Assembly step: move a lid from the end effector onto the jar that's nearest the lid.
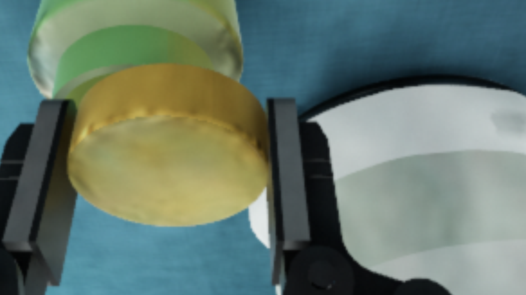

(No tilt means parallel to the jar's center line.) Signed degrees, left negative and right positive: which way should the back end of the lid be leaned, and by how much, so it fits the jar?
+3.5°
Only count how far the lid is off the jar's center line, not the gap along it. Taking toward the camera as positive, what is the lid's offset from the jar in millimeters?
1.5 mm
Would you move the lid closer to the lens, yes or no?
No
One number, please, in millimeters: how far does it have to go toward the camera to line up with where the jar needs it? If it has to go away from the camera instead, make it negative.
-1.5 mm
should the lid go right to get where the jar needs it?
no
